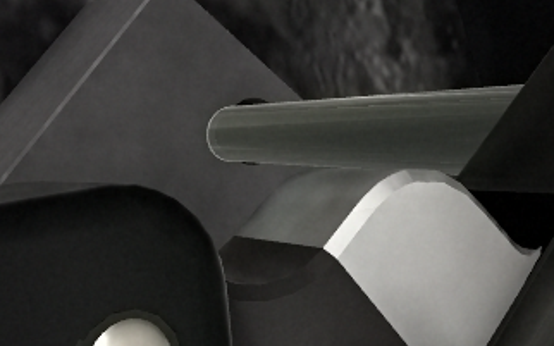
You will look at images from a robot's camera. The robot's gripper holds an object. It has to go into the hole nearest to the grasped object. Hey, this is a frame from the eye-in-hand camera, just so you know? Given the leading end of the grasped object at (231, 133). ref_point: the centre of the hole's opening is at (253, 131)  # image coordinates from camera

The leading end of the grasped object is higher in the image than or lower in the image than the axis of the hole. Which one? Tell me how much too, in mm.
lower, 0.4 mm
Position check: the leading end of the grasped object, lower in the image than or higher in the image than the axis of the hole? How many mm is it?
lower, 0.4 mm
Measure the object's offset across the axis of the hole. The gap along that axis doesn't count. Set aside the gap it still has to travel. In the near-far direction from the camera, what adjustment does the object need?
Move it farther from the camera.
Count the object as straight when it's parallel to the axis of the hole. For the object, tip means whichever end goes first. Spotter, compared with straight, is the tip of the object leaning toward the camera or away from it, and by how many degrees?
Away from the camera, 4°
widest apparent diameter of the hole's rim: 67 px
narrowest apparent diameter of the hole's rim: 57 px
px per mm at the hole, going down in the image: 5.5
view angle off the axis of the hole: 25°
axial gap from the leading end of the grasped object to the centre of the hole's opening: 2.2 mm
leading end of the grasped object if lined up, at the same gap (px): (258, 131)
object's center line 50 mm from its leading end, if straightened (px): (371, 133)
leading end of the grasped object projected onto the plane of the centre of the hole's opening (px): (226, 133)
